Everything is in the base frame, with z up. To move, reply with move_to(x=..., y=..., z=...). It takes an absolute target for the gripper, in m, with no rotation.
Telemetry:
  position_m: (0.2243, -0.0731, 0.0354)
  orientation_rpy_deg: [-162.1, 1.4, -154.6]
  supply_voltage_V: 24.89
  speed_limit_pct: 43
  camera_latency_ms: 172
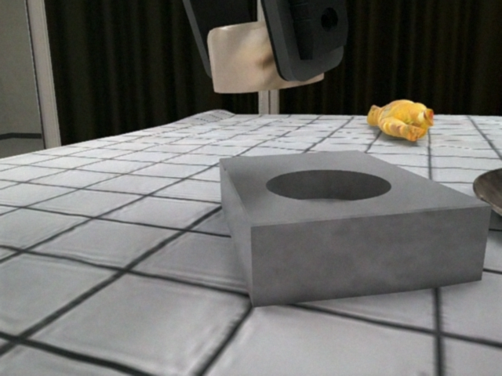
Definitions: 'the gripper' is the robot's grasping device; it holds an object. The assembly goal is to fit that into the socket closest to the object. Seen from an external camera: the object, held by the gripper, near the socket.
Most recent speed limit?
43%
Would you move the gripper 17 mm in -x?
move_to(x=0.2073, y=-0.0731, z=0.0354)
